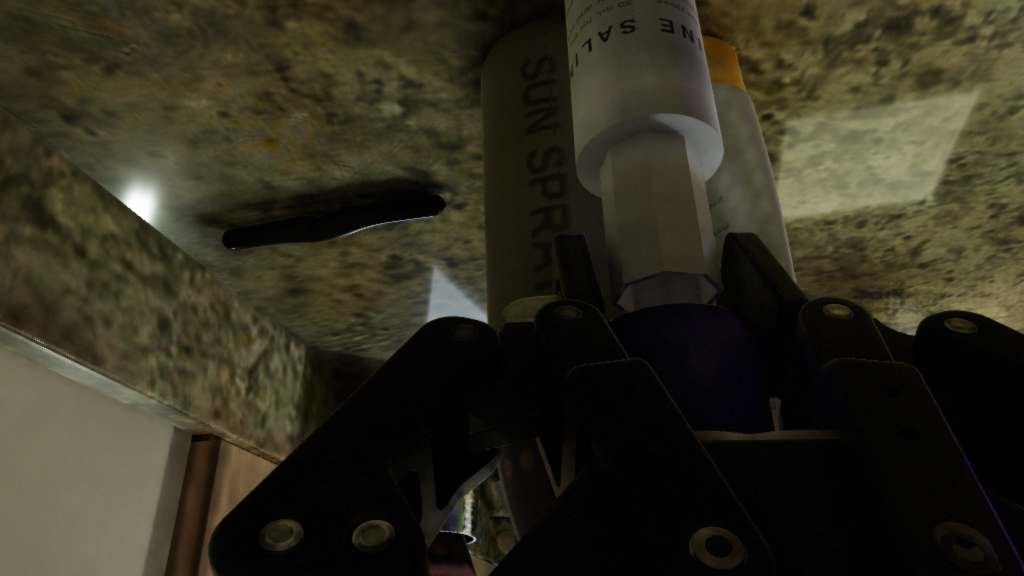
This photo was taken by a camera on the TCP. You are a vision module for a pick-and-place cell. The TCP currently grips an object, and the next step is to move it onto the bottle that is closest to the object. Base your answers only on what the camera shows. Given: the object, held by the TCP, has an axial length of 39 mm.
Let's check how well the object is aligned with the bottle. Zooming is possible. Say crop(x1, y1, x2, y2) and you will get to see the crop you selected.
crop(520, 210, 790, 480)
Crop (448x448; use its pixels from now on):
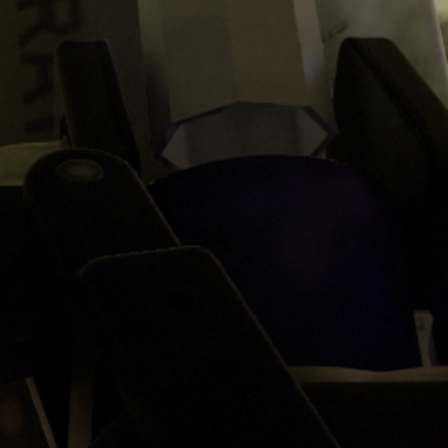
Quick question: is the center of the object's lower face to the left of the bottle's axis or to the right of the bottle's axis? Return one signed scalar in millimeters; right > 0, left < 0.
-1
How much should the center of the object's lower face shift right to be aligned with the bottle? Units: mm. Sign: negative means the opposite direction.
+1
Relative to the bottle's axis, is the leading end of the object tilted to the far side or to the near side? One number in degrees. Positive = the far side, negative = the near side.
+5
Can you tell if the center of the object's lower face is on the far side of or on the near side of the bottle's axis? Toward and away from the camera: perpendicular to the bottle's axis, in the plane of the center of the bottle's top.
Far side
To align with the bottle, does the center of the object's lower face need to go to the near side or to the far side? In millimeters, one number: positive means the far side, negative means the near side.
-2
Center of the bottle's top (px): (243, 144)
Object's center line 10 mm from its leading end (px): (258, 295)
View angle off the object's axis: 63°
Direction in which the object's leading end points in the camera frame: [0.00, -0.84, 0.54]
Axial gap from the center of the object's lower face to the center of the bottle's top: 10 mm
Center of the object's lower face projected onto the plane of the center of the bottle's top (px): (239, 151)
